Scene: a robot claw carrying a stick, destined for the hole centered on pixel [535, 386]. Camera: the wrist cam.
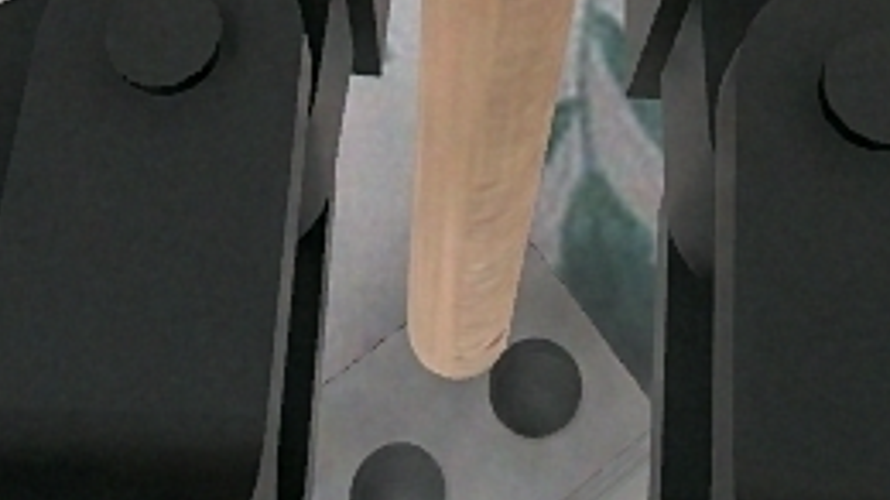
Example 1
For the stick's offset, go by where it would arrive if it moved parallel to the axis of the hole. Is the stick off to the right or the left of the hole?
It's off to the left.

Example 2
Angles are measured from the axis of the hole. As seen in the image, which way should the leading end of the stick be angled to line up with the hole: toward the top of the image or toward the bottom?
top

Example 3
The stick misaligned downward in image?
No

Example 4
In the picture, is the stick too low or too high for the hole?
It's too high in the picture.

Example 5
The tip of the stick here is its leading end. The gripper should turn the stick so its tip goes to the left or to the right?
So the tip goes to the right.

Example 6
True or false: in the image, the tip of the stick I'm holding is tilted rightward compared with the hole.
False
